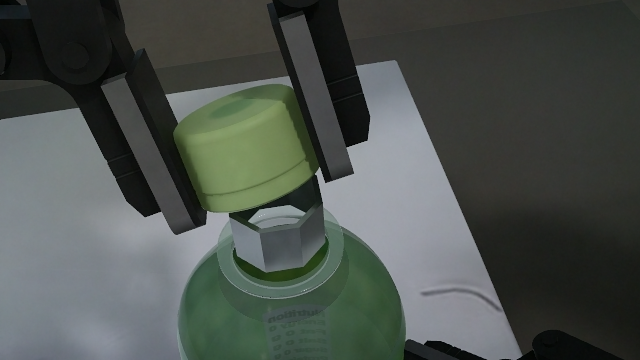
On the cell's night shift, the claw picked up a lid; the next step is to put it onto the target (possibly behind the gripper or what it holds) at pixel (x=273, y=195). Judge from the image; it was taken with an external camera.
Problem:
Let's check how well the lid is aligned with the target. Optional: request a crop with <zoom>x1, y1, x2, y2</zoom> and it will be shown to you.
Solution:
<zoom>170, 90, 390, 310</zoom>
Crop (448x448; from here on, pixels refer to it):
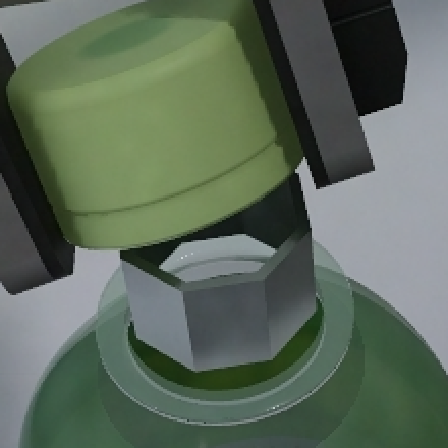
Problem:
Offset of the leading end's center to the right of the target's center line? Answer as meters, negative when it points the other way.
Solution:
-0.0026
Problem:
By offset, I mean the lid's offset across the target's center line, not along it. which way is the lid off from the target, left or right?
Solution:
left
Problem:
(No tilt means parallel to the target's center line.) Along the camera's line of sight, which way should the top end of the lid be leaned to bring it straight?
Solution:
Toward the camera
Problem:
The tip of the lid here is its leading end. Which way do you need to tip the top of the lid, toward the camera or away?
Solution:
toward
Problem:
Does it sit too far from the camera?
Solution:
No.
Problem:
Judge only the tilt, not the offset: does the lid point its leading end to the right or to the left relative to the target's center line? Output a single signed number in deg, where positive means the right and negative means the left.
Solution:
12
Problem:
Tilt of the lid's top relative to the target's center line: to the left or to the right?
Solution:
left
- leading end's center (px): (184, 183)
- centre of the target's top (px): (211, 214)
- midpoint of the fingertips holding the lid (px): (170, 149)
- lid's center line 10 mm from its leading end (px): (152, 103)
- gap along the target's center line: 0.0083 m
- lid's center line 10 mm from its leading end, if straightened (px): (174, 118)
